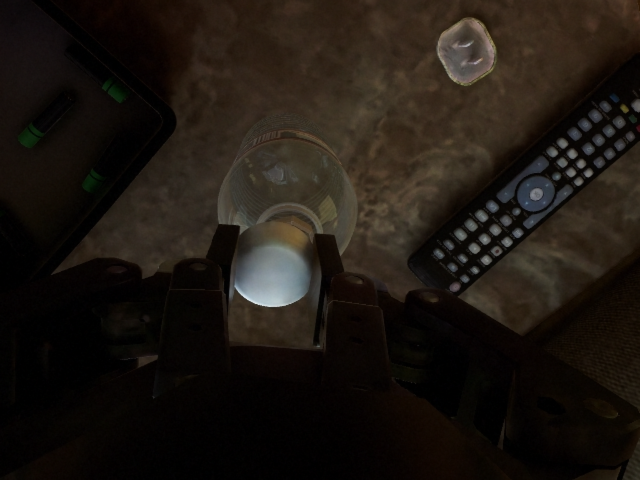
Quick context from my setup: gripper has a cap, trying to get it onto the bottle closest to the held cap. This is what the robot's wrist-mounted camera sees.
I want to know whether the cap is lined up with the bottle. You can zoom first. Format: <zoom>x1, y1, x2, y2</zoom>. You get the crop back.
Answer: <zoom>220, 140, 410, 330</zoom>
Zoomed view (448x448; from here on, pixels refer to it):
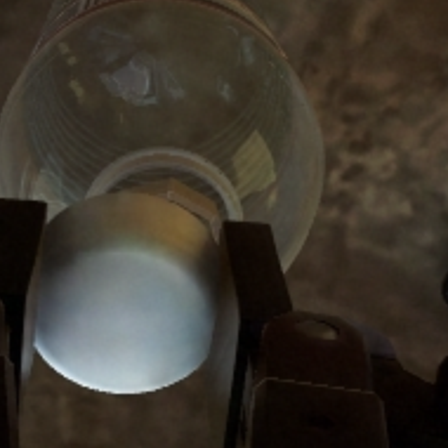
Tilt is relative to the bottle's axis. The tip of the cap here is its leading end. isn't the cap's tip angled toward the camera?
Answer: yes
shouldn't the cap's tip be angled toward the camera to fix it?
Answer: no
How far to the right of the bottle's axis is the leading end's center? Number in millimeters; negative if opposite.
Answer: -5.4
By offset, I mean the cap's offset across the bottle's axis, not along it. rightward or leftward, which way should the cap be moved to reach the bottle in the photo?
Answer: rightward
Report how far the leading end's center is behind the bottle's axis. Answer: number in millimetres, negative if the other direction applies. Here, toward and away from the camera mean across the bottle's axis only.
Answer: -8.0
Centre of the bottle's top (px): [163, 255]
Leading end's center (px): [126, 274]
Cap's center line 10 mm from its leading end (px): [124, 317]
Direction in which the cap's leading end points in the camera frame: [-0.03, -0.54, 0.84]
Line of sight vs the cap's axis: 35°
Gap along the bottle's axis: 31.0 mm
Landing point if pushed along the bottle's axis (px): [129, 207]
